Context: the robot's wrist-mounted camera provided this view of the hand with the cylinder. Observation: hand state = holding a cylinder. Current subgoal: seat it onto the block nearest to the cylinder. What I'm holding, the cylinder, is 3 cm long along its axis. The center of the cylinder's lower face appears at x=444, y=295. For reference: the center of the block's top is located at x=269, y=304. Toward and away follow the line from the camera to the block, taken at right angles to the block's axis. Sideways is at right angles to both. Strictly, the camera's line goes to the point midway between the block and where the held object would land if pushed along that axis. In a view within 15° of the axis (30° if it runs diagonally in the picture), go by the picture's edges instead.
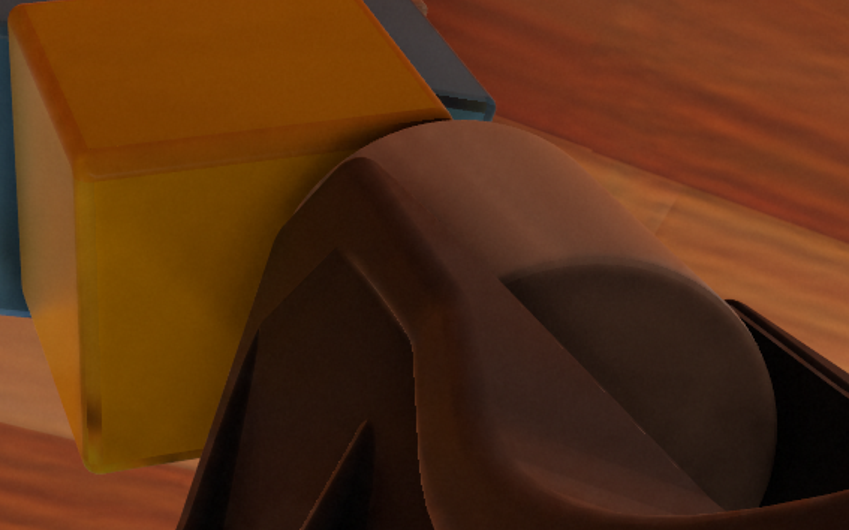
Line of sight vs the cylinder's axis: 27.1 degrees
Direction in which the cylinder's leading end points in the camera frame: [-0.22, -0.35, 0.91]
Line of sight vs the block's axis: 36.4 degrees
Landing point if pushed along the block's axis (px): x=425, y=267
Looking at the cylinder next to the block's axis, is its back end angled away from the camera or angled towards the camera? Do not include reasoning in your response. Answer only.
Towards
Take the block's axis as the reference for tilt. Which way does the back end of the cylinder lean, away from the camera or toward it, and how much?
Toward the camera, 11.6 degrees.
